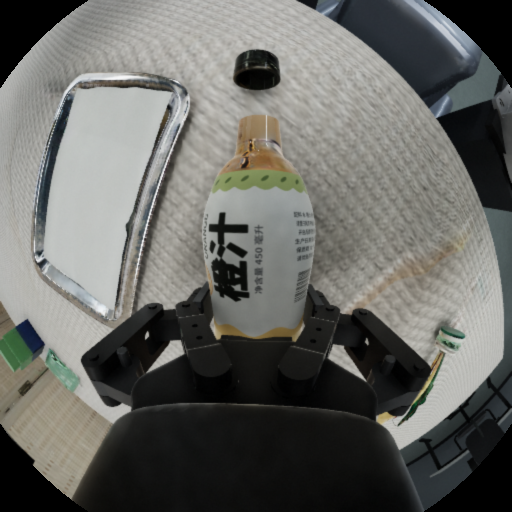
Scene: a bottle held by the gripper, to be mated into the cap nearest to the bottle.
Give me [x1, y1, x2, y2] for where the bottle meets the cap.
[200, 50, 430, 280]
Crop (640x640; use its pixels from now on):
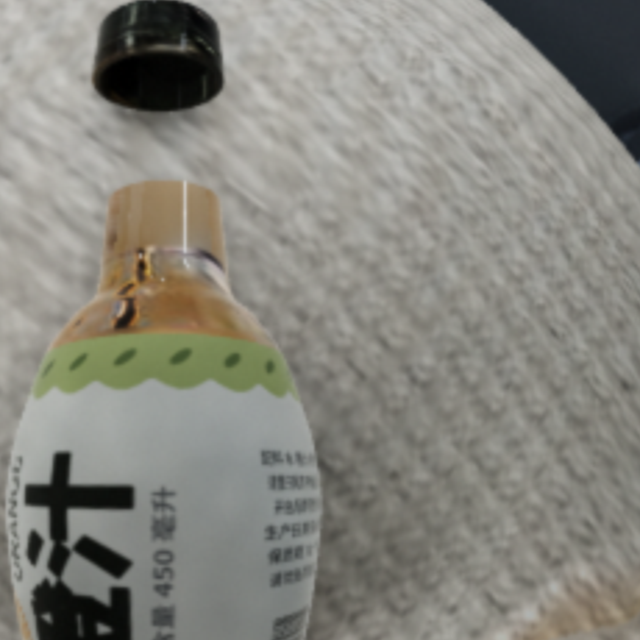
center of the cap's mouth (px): [158, 83]
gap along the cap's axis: 33.5 mm
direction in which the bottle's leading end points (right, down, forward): [0.00, -0.98, -0.19]
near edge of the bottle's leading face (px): [164, 179]
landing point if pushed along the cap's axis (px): [165, 87]

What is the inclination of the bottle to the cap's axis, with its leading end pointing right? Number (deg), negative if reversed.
-1
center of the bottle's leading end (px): [164, 204]
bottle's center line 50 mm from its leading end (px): [164, 410]

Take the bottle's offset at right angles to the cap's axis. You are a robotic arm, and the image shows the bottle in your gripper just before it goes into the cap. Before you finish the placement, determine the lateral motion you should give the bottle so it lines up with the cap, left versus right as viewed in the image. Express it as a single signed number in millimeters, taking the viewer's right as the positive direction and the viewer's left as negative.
-1.8 mm

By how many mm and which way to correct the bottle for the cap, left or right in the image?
1.8 mm left
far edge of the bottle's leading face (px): [163, 224]

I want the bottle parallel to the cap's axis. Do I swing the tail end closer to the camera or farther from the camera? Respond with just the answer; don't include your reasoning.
farther

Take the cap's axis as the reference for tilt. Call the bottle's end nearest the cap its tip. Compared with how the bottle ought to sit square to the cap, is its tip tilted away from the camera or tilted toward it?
Away from the camera
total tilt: 4°
